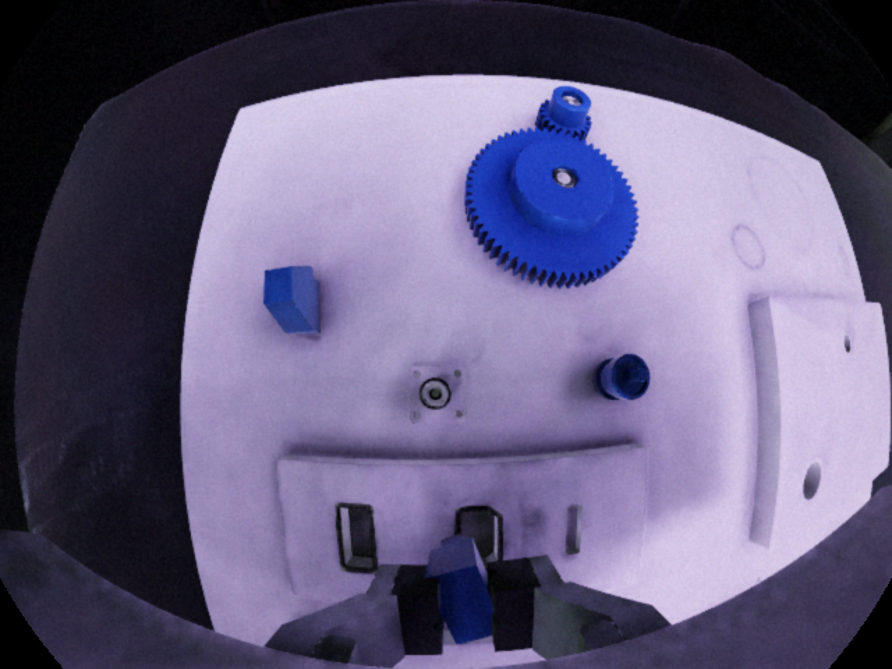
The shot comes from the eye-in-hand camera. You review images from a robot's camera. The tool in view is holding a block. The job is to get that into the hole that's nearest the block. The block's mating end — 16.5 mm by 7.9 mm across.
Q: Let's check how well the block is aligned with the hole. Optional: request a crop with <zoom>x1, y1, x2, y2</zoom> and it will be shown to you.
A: <zoom>380, 500, 530, 650</zoom>
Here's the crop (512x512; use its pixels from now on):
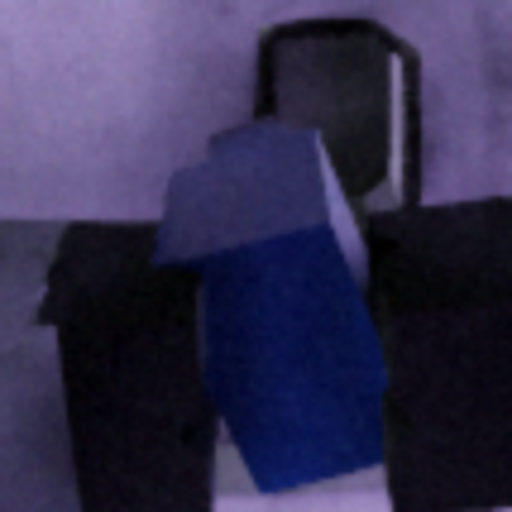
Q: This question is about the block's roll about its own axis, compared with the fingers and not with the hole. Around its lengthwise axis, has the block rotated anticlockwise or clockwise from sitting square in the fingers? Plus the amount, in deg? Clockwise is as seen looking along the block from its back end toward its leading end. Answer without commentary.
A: Anticlockwise, 17°
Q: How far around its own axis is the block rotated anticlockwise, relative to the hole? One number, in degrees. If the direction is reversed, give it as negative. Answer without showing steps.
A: 18
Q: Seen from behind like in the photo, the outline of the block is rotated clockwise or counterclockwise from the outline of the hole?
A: counterclockwise
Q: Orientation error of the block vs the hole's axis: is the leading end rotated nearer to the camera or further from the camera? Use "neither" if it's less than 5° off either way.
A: neither
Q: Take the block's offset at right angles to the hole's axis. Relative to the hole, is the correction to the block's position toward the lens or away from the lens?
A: Toward the lens
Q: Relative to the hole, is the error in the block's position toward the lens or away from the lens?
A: Away from the lens
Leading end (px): [282, 201]
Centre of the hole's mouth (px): [339, 141]
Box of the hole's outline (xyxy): [274, 36, 402, 240]
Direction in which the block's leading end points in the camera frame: [0.03, 0.17, 0.98]
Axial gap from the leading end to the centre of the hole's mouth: 2.7 mm
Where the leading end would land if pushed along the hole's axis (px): [281, 187]
